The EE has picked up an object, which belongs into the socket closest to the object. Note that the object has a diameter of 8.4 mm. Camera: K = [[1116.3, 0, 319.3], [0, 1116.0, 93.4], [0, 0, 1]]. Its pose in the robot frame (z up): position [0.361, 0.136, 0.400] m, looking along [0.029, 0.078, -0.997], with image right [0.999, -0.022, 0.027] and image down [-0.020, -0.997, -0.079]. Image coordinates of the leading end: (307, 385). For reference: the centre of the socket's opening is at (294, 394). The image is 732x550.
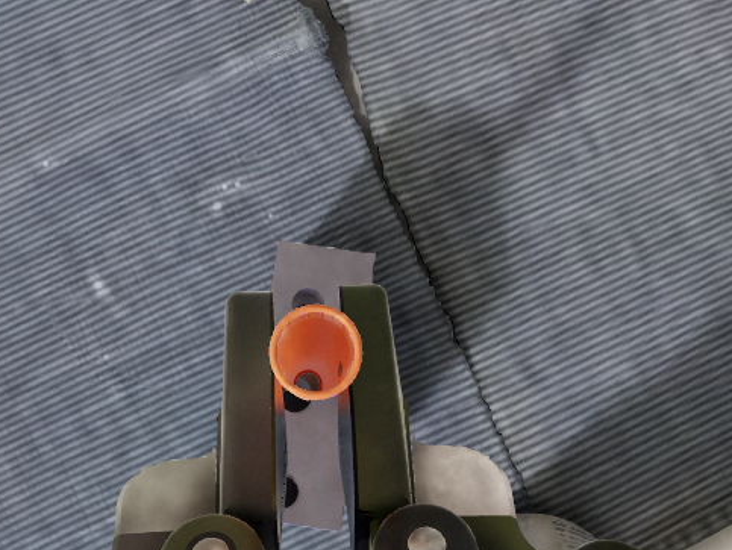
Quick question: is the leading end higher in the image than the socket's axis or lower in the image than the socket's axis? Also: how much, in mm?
higher, 3 mm
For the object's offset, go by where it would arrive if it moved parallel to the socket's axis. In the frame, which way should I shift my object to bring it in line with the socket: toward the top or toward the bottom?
bottom
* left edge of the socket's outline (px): (277, 394)
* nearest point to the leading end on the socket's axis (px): (294, 394)
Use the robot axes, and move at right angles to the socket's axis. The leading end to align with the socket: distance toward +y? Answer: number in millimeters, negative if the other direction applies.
-2
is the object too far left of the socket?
no
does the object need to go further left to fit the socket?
yes
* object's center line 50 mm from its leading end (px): (308, 382)
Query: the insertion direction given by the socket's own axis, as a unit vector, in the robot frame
[0.00, -0.29, -0.96]
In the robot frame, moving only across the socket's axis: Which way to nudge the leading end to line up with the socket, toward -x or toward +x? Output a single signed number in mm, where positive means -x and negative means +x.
4
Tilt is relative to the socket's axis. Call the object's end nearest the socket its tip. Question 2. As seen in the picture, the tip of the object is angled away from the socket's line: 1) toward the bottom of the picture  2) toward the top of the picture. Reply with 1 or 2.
2
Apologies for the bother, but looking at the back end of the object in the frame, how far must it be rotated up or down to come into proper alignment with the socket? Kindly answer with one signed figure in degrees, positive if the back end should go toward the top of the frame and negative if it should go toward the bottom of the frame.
+6°
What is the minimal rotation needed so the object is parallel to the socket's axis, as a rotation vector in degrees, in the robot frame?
[-6, 1, 0]
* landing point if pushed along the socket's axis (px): (307, 385)
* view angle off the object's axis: 1°
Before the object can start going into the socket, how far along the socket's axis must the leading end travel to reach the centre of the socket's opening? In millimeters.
Hard to tell when looking along the axis: roughly 0 to 24 mm. A look from the side would help.
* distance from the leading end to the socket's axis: 5 mm
